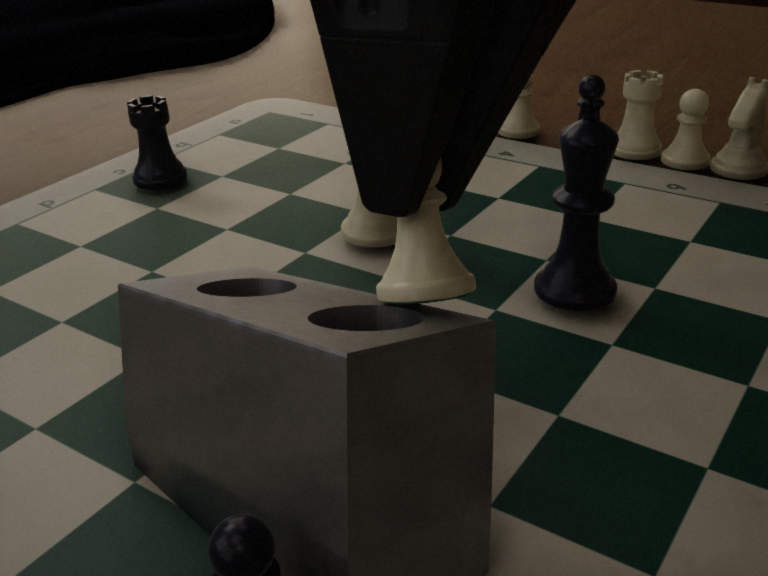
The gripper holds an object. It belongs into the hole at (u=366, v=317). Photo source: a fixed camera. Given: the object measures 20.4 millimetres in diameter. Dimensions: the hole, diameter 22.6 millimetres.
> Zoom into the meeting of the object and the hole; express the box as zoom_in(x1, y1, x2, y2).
zoom_in(230, 130, 600, 500)
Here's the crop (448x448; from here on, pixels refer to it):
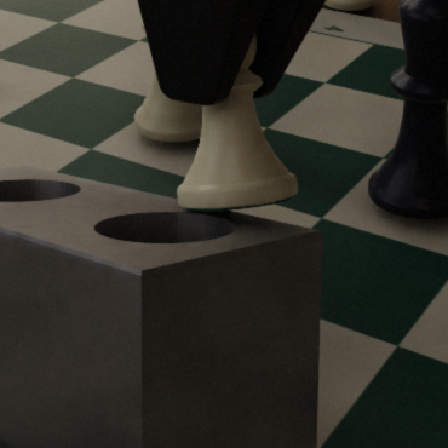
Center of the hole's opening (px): (165, 226)
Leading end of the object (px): (238, 202)
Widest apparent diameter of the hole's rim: 142 px
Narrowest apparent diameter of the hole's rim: 31 px
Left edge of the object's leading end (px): (178, 208)
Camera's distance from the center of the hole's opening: 16.4 cm
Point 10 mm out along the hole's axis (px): (164, 164)
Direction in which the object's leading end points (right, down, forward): [0.11, 0.99, 0.11]
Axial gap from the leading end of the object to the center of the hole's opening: 1.7 mm
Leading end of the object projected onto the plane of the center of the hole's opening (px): (238, 211)

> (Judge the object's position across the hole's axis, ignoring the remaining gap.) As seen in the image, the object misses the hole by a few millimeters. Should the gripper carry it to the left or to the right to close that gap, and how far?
To the left, 12.1 mm

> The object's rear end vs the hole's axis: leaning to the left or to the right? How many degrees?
Left, 6 deg

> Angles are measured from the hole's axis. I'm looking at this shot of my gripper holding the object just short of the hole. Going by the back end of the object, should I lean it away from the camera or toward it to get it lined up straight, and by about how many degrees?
Toward the camera, 4°

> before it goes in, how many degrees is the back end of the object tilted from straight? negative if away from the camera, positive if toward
-4°

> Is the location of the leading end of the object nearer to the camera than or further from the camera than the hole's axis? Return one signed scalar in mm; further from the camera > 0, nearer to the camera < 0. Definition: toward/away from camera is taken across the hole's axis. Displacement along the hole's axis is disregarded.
+11.8
